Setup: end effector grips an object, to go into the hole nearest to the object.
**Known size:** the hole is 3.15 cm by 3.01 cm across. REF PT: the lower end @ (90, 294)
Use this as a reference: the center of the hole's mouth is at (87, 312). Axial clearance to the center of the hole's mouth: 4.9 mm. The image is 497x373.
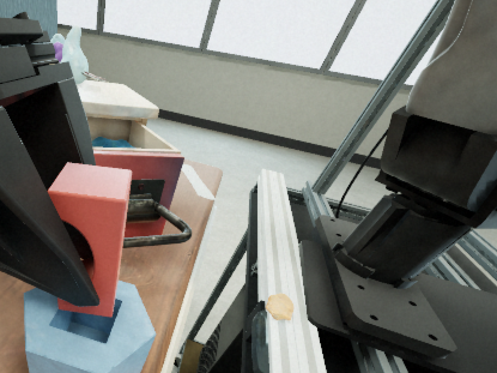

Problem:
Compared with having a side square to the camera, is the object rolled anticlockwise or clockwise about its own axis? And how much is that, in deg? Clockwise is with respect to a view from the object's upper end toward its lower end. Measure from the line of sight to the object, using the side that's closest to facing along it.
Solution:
9° clockwise
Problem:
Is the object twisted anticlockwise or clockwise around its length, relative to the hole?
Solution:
anticlockwise
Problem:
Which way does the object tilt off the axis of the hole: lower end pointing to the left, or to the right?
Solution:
right
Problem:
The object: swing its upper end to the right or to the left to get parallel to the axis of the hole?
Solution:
right
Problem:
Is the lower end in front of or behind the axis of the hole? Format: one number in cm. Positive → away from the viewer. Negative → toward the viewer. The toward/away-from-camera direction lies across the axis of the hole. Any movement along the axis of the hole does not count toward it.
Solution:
0.86
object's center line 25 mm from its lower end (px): (91, 256)
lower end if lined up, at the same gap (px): (88, 306)
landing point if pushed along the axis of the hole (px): (89, 300)
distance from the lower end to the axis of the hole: 0.86 cm
